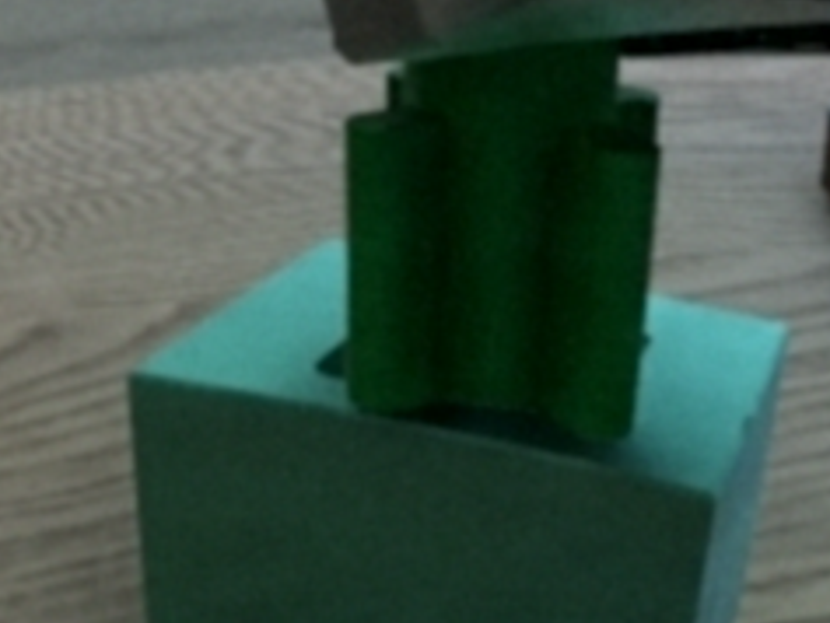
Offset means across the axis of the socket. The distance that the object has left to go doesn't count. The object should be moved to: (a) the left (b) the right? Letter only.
a
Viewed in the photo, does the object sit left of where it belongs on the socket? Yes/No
No
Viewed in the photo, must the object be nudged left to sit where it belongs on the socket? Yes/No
Yes
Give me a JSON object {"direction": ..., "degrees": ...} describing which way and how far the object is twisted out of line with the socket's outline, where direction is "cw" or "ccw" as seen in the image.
{"direction": "ccw", "degrees": 12}
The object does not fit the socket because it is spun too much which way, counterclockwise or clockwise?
counterclockwise
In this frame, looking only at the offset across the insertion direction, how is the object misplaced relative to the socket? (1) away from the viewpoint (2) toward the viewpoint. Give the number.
2
